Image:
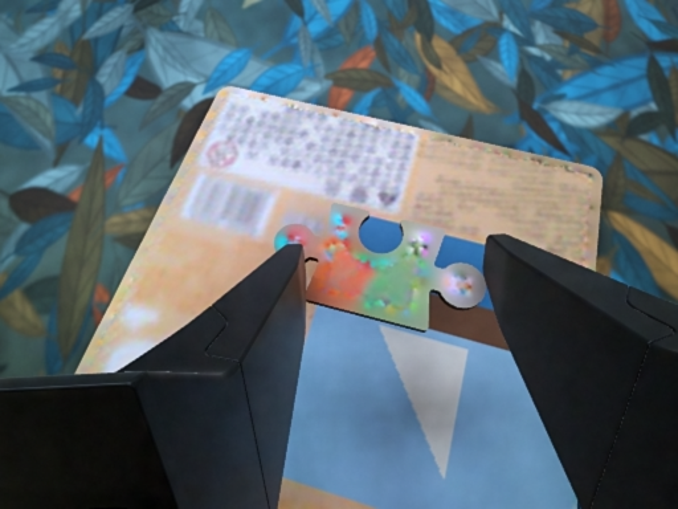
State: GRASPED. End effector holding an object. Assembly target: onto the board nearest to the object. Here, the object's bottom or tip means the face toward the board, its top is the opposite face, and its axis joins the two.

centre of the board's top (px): x=349, y=303
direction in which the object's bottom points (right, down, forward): [0.01, 0.37, 0.93]
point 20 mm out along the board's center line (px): x=350, y=281
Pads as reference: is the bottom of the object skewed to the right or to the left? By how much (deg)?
Can't tell exactly from this view: probably between 6° left and 26° right. A closer look or another angle would help.
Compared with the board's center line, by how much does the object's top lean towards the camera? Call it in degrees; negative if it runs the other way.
2
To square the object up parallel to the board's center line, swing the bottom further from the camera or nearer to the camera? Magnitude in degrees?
nearer, 2°
